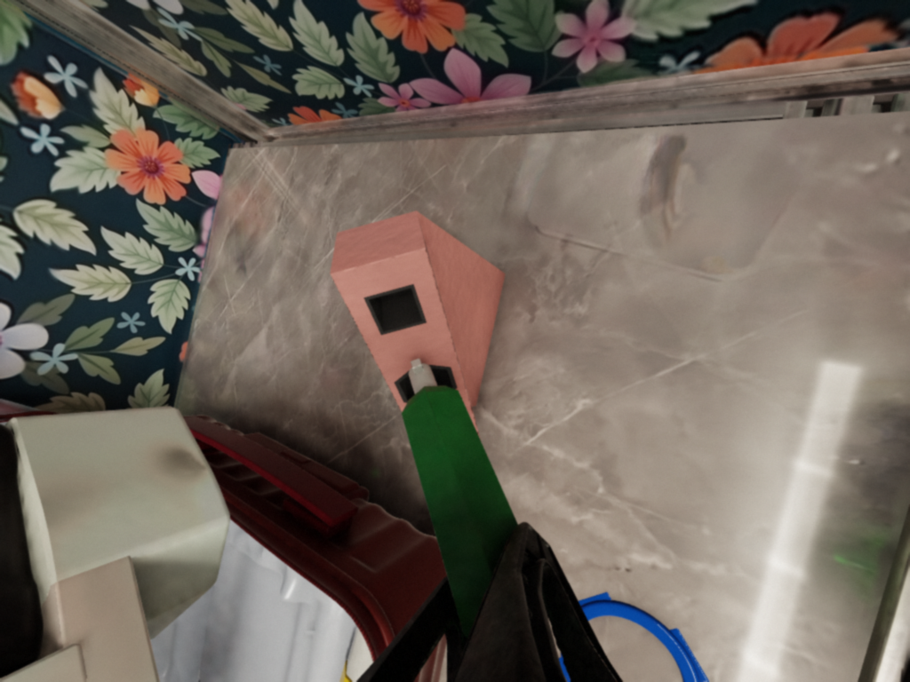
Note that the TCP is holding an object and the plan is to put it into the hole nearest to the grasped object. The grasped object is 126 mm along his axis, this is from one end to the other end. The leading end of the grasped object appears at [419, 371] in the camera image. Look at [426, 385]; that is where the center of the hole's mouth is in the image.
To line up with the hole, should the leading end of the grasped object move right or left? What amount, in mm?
Right, 2.7 mm
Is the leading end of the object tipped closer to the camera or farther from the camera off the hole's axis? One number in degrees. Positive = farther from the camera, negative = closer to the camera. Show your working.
If it were straight, the object would be seen about 46° from end-on
It's seen about 50° from end-on
Its tail end leans 50 - 46 = 4° farther from the camera, so its leading end points closer to the camera
So: -4
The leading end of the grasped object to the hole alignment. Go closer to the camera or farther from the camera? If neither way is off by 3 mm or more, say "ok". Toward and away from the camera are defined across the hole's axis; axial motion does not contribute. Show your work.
Leading end at [419, 371], hole at [426, 385]
Gap along the axis ≈ 6.0 mm
Pushed straight in, it lands at [418, 363]
Its miss has a component of 23.1 px closer to the camera
Scale that way ≈ 1.24 px/mm
Offset = 23.1 / 1.24 = 18.6 mm
So: Farther
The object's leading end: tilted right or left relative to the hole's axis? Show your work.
Leading end at [419, 371]
50 mm back along its center line: [449, 454]
If it were straight, that would be at [431, 456]
The difference has a component of 18.4 px right
At about 2.37 px/mm, that's 18.4 / 2.37 = 7.8 mm
Its tail end leans asin(7.8 / 50) = 9° that way, so its leading end points left
So: Left
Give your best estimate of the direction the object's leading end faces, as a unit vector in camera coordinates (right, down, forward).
[-0.33, -0.66, 0.68]
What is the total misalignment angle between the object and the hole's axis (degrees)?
9 degrees
